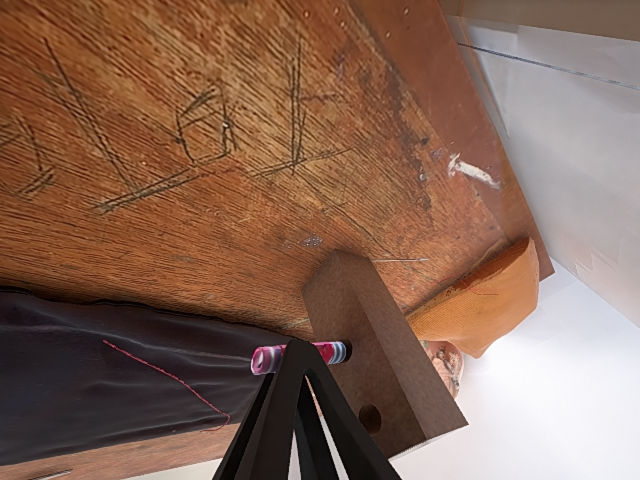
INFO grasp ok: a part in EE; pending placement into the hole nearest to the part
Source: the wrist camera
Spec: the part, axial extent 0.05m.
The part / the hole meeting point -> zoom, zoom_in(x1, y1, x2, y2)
zoom_in(260, 280, 410, 430)
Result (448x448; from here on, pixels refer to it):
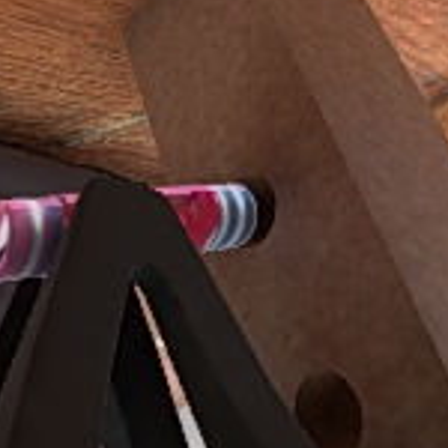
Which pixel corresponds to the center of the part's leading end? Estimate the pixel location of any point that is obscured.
(235,214)
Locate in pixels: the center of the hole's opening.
(248,210)
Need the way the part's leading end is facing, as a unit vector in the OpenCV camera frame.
[0.77, 0.18, 0.62]
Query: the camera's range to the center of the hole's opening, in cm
16.1 cm
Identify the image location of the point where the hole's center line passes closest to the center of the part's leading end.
(235,210)
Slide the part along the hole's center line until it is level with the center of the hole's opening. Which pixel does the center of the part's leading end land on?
(248,214)
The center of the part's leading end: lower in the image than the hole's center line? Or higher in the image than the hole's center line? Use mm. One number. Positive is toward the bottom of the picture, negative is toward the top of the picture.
+0.6
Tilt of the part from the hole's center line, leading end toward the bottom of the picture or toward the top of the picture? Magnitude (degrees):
Up, 4°
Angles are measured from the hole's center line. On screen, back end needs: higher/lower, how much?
Higher, 4°
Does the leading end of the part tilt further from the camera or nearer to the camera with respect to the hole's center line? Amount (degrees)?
Further, 2°
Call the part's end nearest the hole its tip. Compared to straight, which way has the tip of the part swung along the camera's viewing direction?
Away from the camera
